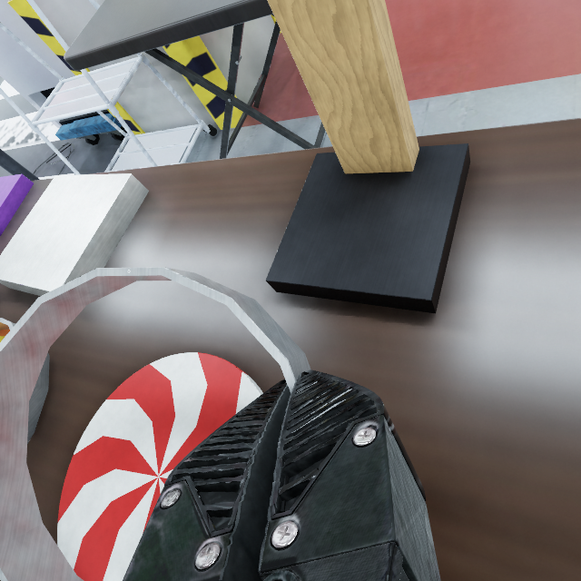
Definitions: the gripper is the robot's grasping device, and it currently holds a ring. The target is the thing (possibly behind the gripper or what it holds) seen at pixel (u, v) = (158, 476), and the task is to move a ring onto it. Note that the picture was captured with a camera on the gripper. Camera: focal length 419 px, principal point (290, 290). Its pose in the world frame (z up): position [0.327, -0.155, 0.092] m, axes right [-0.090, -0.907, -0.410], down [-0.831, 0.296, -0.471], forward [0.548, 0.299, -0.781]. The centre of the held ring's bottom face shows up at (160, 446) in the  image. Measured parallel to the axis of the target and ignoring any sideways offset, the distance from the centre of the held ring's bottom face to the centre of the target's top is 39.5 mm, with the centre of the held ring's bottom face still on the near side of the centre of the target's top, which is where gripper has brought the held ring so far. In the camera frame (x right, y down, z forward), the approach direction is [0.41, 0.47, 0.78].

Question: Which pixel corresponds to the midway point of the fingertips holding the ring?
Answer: (304, 383)
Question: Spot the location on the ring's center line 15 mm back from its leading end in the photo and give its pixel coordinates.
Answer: (138, 458)
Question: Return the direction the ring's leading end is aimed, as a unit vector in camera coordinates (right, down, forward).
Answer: [0.26, 0.05, 0.96]
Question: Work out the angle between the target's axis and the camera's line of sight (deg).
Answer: 40.9
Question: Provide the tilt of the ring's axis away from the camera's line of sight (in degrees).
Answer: 35.8
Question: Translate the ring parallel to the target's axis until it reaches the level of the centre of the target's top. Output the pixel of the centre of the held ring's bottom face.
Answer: (214, 461)
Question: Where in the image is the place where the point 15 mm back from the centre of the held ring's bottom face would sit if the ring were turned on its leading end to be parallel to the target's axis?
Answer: (135, 439)
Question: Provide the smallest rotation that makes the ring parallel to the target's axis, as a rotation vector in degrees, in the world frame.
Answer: [-4, 27, 0]
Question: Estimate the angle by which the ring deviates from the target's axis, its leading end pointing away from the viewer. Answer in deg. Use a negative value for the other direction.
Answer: +13.1
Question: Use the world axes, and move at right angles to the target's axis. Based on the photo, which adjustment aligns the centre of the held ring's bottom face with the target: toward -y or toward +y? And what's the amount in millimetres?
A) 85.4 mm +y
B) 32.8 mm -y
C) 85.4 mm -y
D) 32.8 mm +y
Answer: D
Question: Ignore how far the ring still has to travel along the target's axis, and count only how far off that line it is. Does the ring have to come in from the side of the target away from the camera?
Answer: No
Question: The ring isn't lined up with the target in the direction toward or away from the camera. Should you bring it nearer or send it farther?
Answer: Farther
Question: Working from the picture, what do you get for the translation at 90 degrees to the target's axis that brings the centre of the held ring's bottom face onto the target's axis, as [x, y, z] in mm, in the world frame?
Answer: [-2.0, 32.8, 0.0]
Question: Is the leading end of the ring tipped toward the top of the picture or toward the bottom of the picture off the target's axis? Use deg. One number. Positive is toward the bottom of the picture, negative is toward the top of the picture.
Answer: -24.7
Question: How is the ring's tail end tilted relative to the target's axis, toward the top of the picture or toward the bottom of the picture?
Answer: Down
